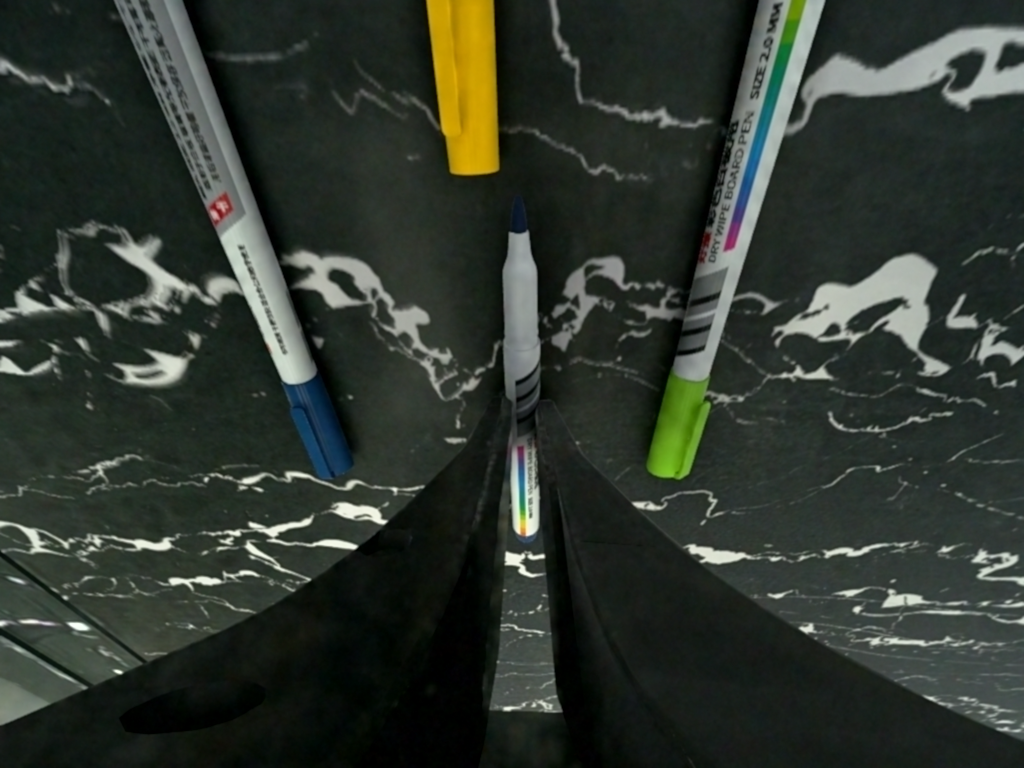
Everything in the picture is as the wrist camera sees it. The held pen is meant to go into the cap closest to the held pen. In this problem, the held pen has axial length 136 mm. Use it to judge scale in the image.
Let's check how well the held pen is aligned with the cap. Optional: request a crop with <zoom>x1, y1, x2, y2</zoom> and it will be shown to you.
<zoom>410, 110, 640, 340</zoom>
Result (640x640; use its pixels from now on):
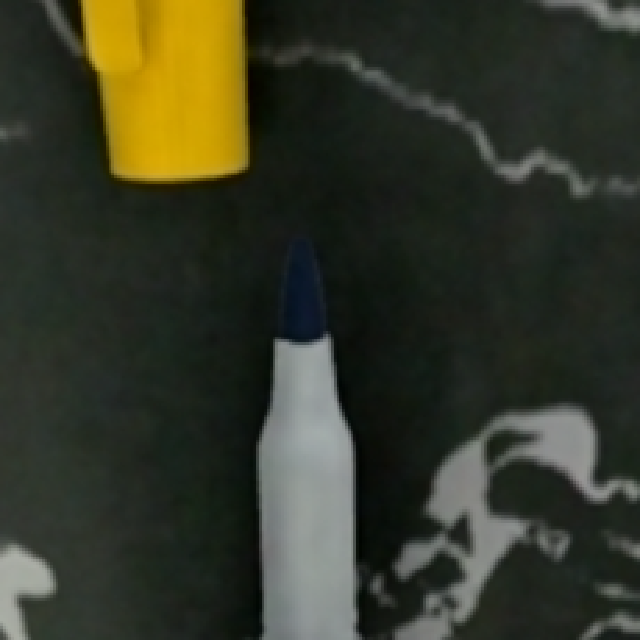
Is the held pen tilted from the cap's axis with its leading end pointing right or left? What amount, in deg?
0 degrees
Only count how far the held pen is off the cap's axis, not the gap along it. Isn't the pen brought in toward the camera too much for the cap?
Yes
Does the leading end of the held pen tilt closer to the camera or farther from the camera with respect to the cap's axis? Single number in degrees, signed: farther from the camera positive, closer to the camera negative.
-5
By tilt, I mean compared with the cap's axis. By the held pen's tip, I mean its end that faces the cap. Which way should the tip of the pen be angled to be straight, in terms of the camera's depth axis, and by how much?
Away from the camera, 5°
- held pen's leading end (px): [300, 236]
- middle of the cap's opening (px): [180, 169]
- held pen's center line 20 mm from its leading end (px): [306, 481]
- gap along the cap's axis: 4 mm
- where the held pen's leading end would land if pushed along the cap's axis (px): [299, 183]
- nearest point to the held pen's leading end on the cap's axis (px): [183, 218]
